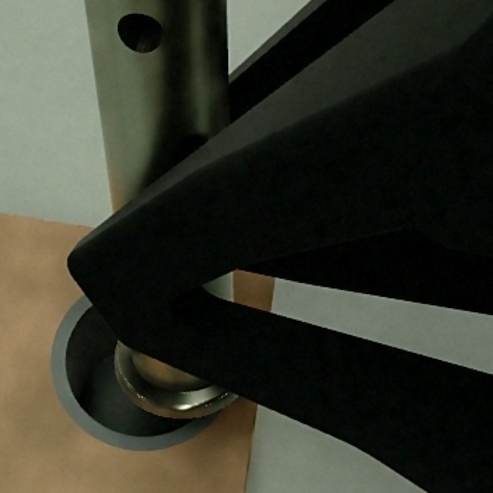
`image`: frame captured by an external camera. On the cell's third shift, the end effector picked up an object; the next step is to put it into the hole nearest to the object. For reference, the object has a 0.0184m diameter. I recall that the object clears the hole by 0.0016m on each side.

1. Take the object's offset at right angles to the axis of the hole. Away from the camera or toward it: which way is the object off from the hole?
toward
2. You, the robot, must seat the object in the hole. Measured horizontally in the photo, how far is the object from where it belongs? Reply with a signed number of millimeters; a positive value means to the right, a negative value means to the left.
+6 mm
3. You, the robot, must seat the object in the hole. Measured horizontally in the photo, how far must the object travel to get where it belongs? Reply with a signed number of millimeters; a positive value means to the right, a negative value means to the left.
-6 mm
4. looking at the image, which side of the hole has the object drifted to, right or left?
right
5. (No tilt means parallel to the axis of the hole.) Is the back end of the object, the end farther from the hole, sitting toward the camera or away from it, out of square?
Away from it
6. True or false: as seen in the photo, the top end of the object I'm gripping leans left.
True
